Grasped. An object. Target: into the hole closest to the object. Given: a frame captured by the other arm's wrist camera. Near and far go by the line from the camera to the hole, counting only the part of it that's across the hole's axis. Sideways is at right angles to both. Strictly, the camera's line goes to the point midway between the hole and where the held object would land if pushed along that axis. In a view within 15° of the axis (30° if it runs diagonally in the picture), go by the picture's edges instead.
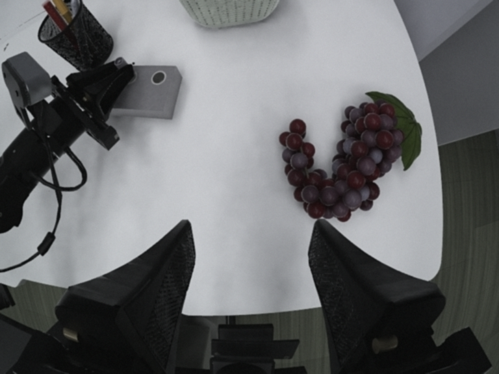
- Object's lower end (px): [130, 74]
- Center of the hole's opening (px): [130, 77]
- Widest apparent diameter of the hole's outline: 12 px
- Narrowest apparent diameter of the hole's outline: 9 px
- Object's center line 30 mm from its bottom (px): [120, 63]
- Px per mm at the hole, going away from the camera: 0.5
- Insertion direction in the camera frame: [-0.01, 0.05, 1.00]
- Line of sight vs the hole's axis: 40°
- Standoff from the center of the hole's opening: 5.0 mm
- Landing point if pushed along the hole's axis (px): [131, 76]
